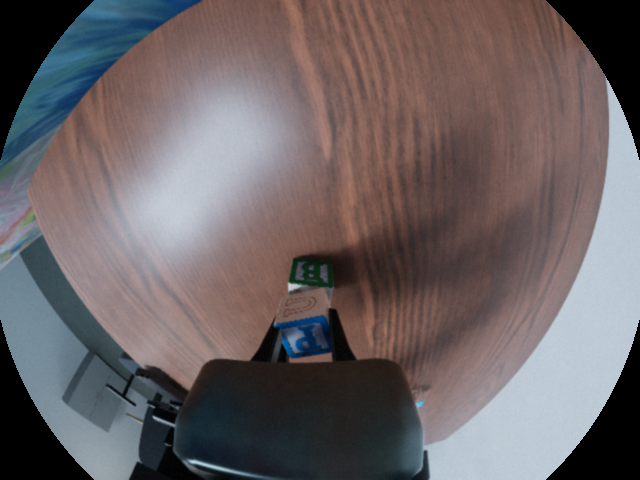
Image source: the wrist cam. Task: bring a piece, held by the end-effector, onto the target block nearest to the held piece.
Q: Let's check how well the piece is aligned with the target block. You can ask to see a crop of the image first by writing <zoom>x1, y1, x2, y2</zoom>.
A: <zoom>280, 260, 380, 360</zoom>
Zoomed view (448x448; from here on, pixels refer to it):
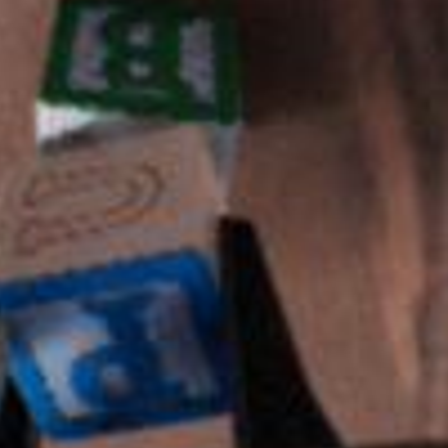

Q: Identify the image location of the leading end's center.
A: [129, 221]

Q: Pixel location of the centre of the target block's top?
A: [130, 184]

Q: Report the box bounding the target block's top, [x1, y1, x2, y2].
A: [33, 100, 241, 256]

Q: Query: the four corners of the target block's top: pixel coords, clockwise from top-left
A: [36, 100], [241, 120], [214, 256], [33, 238]

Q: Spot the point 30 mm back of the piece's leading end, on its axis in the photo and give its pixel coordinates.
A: [117, 355]

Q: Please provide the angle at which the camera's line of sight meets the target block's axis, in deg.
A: 45.0 deg

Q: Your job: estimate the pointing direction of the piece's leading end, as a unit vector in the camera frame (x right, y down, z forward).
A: [0.01, -0.33, 0.94]

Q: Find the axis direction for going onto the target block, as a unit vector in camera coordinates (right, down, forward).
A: [0.02, -0.49, 0.87]

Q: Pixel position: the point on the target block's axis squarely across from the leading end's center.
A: [129, 207]

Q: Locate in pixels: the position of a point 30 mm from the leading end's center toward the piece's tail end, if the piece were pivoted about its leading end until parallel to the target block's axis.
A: [117, 381]

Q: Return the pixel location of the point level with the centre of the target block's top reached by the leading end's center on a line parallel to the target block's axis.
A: [130, 197]

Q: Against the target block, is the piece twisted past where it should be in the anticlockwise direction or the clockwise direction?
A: anticlockwise

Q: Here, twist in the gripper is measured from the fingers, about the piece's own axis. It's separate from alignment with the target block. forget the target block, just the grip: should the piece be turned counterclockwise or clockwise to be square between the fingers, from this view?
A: clockwise

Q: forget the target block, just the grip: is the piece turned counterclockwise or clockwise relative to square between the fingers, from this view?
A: counterclockwise

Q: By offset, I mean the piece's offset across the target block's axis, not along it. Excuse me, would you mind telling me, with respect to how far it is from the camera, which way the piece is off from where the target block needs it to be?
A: Too far from the camera

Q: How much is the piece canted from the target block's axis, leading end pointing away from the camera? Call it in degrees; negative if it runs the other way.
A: 10.3

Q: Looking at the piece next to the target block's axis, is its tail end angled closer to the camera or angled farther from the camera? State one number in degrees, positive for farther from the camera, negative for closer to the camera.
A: -10.3

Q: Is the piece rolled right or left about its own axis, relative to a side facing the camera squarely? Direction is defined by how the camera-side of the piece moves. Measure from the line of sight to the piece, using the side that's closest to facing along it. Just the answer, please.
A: Left
